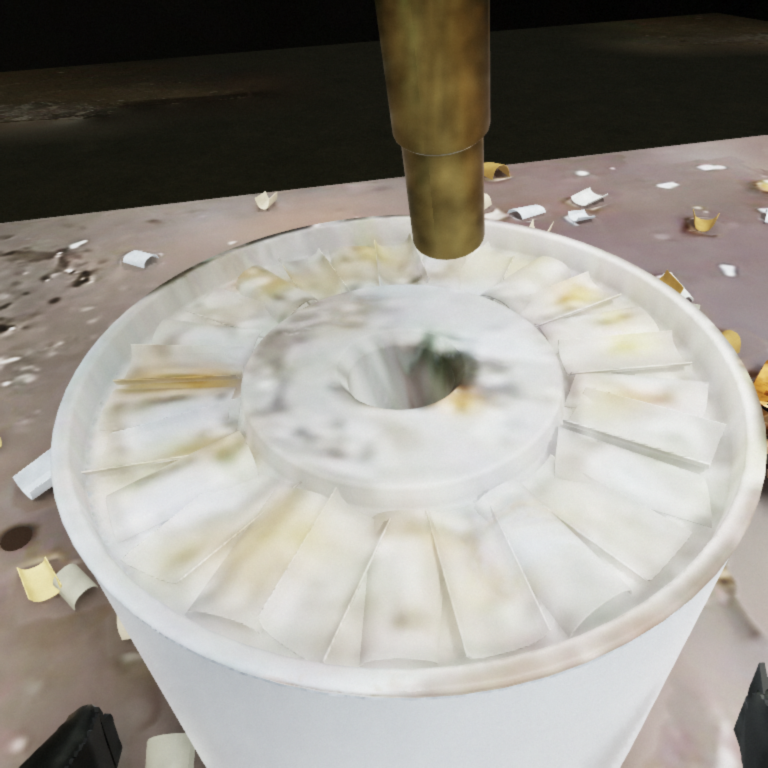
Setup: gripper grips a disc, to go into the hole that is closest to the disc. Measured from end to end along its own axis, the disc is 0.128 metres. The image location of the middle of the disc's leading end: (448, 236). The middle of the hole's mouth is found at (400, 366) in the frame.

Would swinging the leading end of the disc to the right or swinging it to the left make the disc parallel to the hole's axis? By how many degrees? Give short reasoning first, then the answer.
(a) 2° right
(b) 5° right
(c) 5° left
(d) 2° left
Leading end at (448, 236)
30 mm back along its center line: (437, 76)
If it were straight, that would be at (453, 58)
The difference has a component of 16.8 px to the left
At about 6.65 px/mm, that's 16.8 / 6.65 = 2.5 mm
Its rear end leans asin(2.5 / 30) = 5° that way, so its leading end points to the right
=> c
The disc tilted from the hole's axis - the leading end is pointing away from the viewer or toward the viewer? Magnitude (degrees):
12° away
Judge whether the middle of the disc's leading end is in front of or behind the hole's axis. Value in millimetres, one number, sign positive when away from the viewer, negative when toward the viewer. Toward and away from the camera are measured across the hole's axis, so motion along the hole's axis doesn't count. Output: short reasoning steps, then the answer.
Leading end at (448, 236), hole at (400, 366)
Gap along the axis ≈ 25.0 mm
Pushed straight in, it lands at (445, 345)
Its miss has a component of 20.2 px away from the viewer
Scale that way ≈ 2.95 px/mm
Offset = 20.2 / 2.95 = 6.8 mm
=> 6.8
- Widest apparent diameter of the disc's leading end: 72 px
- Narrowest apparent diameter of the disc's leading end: 46 px
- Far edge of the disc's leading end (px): (447, 214)
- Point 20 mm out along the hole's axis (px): (397, 280)
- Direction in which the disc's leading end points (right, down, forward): [0.13, 0.61, 0.78]
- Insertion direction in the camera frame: [0.04, 0.77, 0.64]
